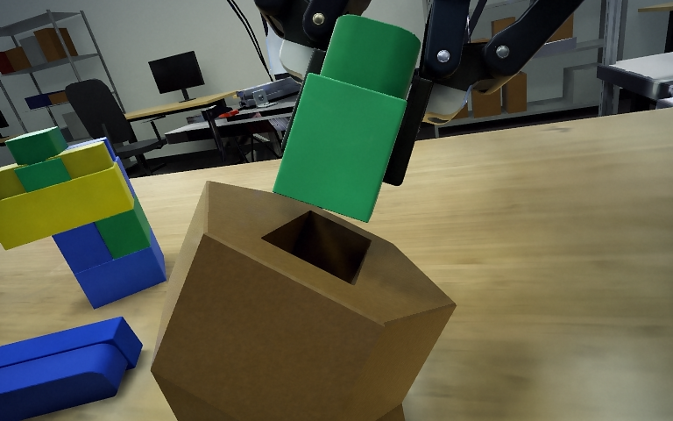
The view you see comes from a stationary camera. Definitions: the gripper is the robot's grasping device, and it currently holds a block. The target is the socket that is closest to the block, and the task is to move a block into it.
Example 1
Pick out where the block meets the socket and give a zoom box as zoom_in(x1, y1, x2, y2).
zoom_in(180, 0, 590, 410)
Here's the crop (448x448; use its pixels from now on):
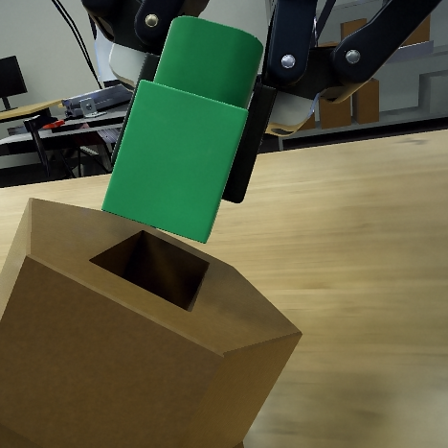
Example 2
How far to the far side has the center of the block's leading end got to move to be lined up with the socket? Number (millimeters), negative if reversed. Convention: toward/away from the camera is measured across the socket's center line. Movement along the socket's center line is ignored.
-2.2
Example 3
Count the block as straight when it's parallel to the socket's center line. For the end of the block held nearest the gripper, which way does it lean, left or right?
left
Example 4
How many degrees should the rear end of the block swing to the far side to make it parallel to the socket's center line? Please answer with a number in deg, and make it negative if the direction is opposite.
-7.3
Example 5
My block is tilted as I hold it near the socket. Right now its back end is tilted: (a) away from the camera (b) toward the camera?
a
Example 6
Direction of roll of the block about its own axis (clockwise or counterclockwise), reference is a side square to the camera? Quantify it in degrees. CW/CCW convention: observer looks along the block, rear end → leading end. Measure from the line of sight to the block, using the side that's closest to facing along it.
clockwise, 6.6 degrees
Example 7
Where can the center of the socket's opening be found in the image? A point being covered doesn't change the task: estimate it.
(161, 261)
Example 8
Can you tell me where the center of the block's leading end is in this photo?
(166, 224)
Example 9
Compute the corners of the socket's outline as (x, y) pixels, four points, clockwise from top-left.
(87, 260), (142, 229), (210, 262), (191, 312)
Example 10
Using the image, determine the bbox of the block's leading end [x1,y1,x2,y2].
[99, 209, 210, 244]
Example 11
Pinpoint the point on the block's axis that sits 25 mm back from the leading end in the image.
(188, 156)
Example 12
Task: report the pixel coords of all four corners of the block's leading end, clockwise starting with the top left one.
(99, 209), (141, 211), (210, 233), (205, 244)
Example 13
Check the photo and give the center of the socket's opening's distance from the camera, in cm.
14.5 cm
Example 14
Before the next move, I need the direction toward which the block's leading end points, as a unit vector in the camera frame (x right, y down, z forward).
[-0.30, 0.95, 0.07]
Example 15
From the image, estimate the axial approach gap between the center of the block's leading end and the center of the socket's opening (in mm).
12.7 mm
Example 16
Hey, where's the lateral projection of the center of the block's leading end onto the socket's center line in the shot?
(176, 230)
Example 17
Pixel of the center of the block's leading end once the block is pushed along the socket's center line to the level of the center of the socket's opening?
(152, 255)
